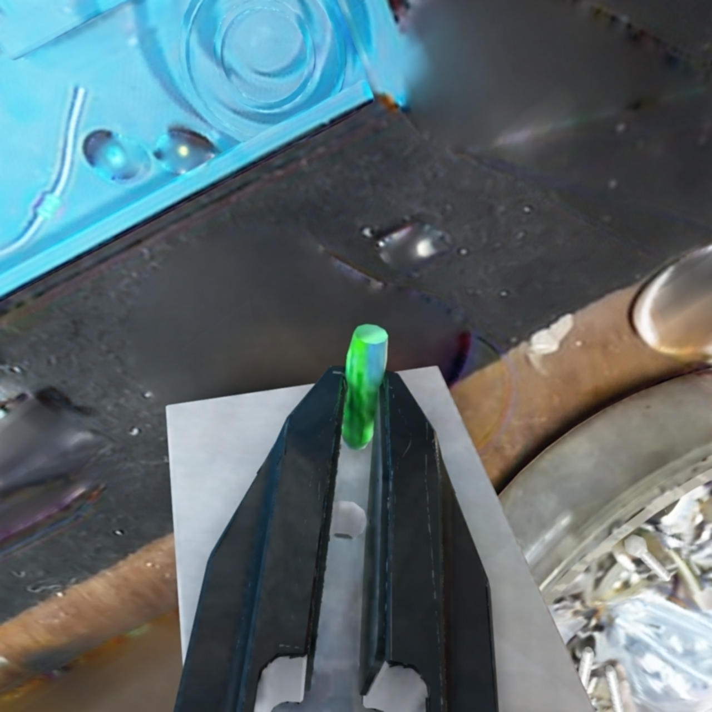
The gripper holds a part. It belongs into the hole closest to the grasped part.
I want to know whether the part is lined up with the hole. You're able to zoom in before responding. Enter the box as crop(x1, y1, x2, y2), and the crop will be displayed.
crop(200, 350, 480, 630)
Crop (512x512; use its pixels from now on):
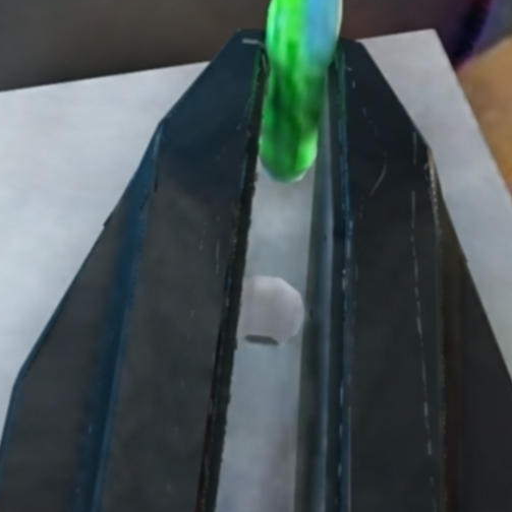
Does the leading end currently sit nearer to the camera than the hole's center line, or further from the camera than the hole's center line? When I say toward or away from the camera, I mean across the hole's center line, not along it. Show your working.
Leading end at (283, 167), hole at (265, 309)
Gap along the axis ≈ 23.0 mm
Pushed straight in, it lands at (268, 273)
Its miss has a component of 36.3 px further from the camera
Scale that way ≈ 7.38 px/mm
Offset = 36.3 / 7.38 = 4.9 mm
=> Further
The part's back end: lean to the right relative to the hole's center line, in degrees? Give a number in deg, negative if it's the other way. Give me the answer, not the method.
2
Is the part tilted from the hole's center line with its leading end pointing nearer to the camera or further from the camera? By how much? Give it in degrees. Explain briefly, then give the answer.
Leading end at (283, 167)
20 mm back along its center line: (308, 23)
If it were straight, that would be at (299, 47)
The difference has a component of 26.6 px further from the camera
At about 7.7 px/mm, that's 26.6 / 7.7 = 3.5 mm
Its back end leans asin(3.5 / 20) = 10° that way, so its leading end points nearer to the camera
=> 10 deg nearer
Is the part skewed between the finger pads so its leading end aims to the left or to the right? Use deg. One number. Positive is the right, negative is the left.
-2
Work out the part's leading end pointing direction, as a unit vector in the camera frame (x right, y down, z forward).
[-0.12, 0.79, 0.60]
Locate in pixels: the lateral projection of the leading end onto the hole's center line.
(279, 205)
